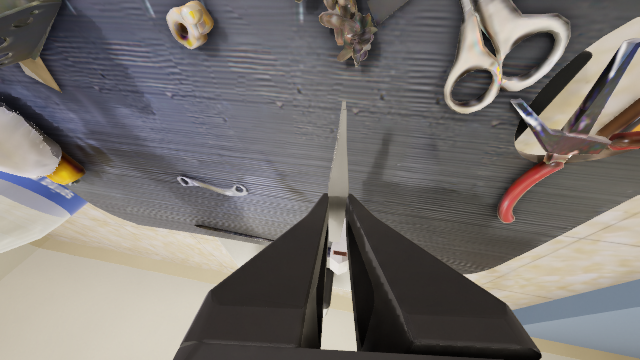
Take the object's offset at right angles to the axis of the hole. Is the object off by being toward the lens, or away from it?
Away from the lens, 2.8 mm.

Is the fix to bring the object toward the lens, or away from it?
Toward the lens, 2.8 mm.

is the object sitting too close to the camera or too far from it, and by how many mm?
too far from the camera, 2.8 mm

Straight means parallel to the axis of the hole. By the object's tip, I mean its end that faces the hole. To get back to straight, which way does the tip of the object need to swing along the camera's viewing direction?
Toward the camera

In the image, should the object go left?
No

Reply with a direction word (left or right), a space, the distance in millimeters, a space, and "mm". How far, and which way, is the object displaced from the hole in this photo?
left 4.9 mm
